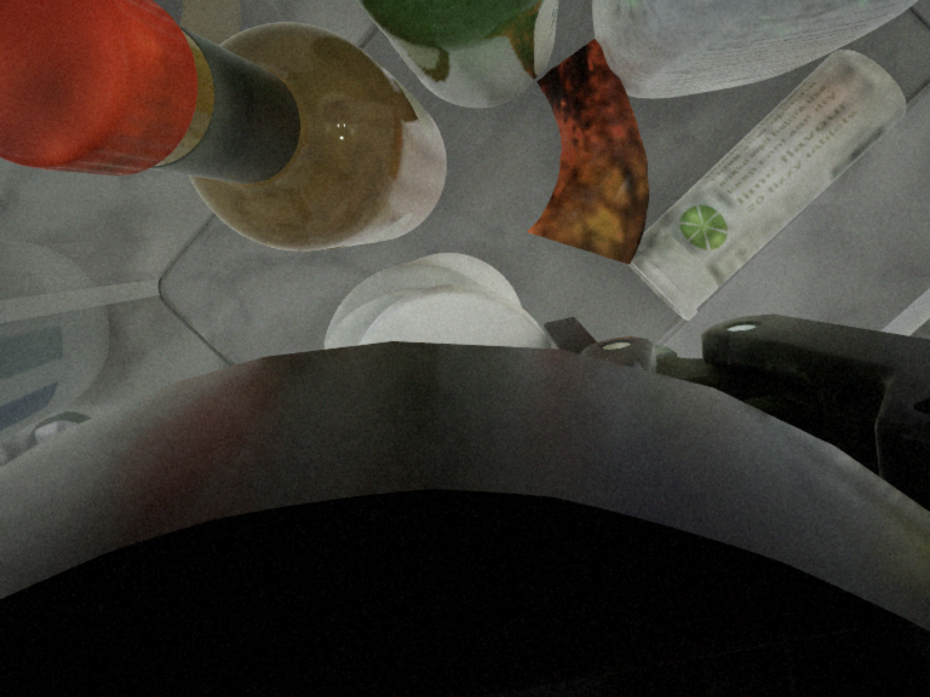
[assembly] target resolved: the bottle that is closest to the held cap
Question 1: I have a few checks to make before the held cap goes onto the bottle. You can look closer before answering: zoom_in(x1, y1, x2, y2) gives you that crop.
zoom_in(170, 140, 680, 650)
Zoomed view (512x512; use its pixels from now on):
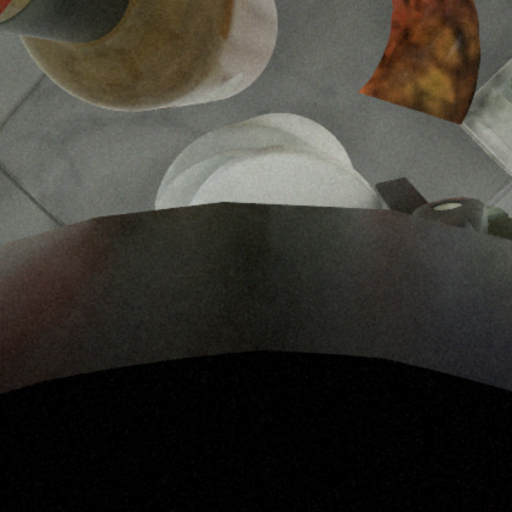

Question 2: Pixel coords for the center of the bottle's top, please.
(234, 243)

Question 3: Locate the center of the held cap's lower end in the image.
(286, 248)

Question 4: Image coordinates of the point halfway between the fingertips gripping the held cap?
(285, 245)

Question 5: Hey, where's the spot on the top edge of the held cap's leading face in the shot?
(285, 143)

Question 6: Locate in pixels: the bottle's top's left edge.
(148, 241)

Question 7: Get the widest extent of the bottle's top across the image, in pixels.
176

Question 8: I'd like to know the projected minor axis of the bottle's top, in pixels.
168

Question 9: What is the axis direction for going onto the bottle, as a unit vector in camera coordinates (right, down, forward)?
[0.10, -0.16, 0.98]

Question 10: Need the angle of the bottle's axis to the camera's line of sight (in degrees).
16

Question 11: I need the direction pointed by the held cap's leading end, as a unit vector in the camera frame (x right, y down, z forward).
[0.00, -0.19, 0.98]

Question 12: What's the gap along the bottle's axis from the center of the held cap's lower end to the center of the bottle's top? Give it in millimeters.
3.8 mm

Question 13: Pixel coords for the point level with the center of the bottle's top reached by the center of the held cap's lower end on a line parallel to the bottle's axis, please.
(287, 245)

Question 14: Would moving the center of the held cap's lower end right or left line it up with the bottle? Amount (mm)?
12.3 mm left

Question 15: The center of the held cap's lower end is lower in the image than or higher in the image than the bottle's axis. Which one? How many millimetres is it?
0.2 mm lower

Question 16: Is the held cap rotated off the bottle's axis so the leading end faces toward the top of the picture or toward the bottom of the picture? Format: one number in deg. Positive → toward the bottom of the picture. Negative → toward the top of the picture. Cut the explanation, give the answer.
-1

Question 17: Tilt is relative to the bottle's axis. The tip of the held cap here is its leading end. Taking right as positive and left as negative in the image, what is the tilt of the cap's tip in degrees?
-6°

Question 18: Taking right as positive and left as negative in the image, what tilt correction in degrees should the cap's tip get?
6°
